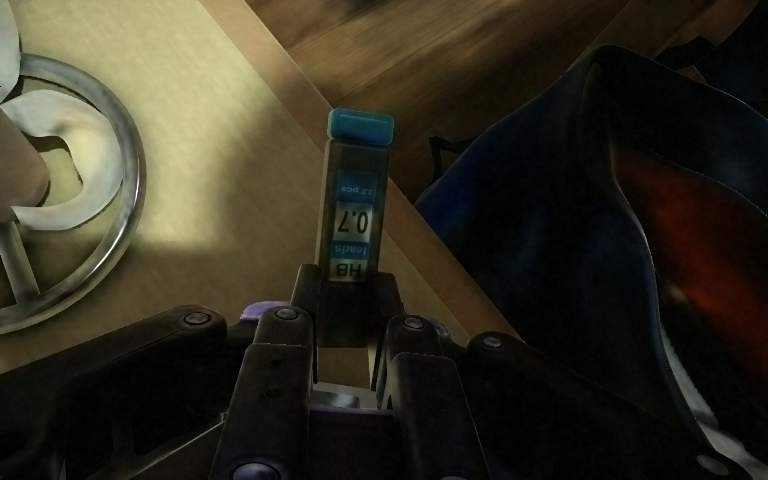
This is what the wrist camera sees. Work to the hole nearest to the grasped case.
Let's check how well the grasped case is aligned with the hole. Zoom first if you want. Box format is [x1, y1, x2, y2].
[140, 60, 560, 480]
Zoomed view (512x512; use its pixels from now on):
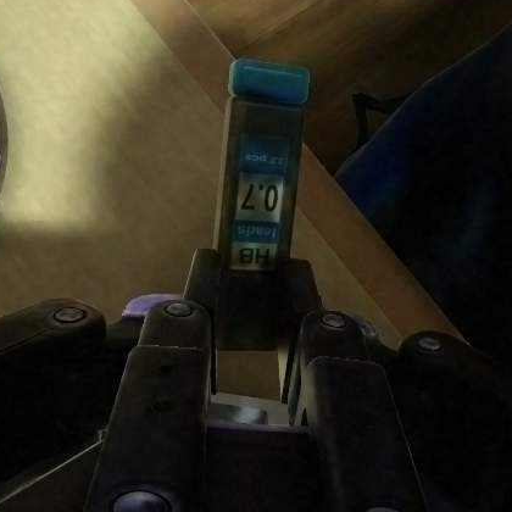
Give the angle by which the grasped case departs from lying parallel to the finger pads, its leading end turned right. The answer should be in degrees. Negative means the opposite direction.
0
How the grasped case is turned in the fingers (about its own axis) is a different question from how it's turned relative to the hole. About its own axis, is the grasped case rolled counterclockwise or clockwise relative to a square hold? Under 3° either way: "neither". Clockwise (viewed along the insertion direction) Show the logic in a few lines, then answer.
Across its leading end, its midline runs from [205, 346] to [275, 346]
Square in the fingers, that would run from [205, 343] to [277, 349]
So it's rolled about 12° counterclockwise
So: counterclockwise
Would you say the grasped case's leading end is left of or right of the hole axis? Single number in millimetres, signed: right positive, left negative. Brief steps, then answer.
Leading end at [241, 346], hole at [226, 414]
Gap along the axis ≈ 19.6 mm
Pushed straight in, it lands at [228, 415]
Its miss has a component of 1.6 px right
Scale that way ≈ 3.68 px/mm
Offset = 1.6 / 3.68 = 0.4 mm
So: +0.4
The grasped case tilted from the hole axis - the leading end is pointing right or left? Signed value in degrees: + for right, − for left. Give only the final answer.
+5
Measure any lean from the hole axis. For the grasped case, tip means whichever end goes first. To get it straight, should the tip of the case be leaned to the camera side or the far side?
Lean it 2° to the camera side.
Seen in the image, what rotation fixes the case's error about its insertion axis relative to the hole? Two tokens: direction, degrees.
clockwise 11
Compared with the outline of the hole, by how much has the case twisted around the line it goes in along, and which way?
Anticlockwise, 11°.
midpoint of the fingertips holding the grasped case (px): [250, 285]
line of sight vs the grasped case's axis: 69°
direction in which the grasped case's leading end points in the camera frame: [-0.11, 0.98, 0.15]
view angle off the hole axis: 65°
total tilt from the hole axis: 5°
